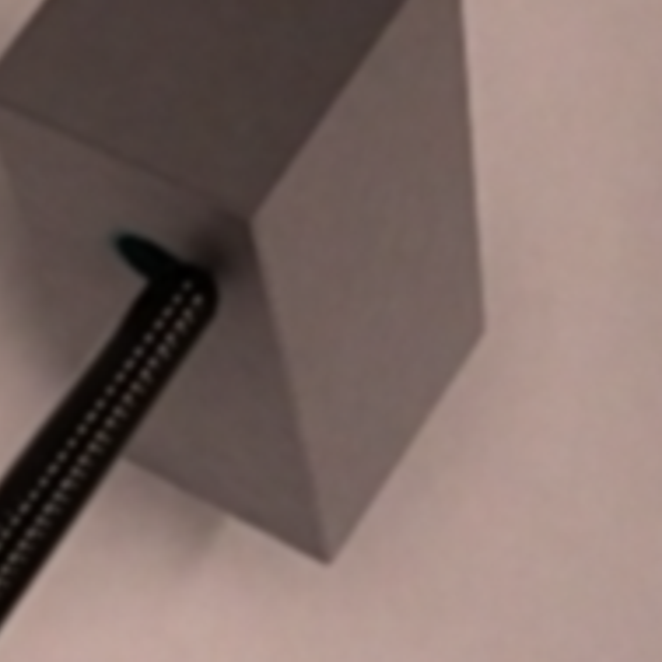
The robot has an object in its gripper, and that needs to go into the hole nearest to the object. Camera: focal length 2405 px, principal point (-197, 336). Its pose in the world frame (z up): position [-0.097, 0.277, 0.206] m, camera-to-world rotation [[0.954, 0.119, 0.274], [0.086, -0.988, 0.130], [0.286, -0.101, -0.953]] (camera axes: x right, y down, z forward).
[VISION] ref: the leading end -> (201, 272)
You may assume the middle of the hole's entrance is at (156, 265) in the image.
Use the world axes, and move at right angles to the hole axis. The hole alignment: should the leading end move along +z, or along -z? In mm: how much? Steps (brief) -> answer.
Move right ≈ -3.0 mm, along [0.81, -0.51, 0.28]
Move to the far side ≈ 4.2 mm, along [0.24, -0.15, -0.96]
z: -3.0 × 0.28 + 4.2 × -0.96 = -4.9 mm
Answer: -z, 4.9 mm

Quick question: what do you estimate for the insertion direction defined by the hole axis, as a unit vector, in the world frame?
[0.53, 0.85, 0.00]

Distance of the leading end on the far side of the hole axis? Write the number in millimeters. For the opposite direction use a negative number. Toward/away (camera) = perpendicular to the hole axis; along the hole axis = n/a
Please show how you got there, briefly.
Leading end at (201, 272), hole at (156, 265)
Gap along the axis ≈ 0.1 mm
Pushed straight in, it lands at (202, 271)
Its miss has a component of 20.9 px to the near side
Scale that way ≈ 4.97 px/mm
Offset = 20.9 / 4.97 = 4.2 mm
Answer: -4.2

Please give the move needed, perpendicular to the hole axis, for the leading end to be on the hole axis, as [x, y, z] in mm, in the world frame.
[-1.5, 0.9, -4.9]

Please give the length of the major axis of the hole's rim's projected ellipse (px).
95 px

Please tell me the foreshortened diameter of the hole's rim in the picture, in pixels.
34 px

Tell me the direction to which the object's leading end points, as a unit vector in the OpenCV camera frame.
[0.58, -0.74, 0.33]

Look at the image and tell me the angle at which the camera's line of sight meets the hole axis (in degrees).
69°

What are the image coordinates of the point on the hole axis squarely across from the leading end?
(156, 265)
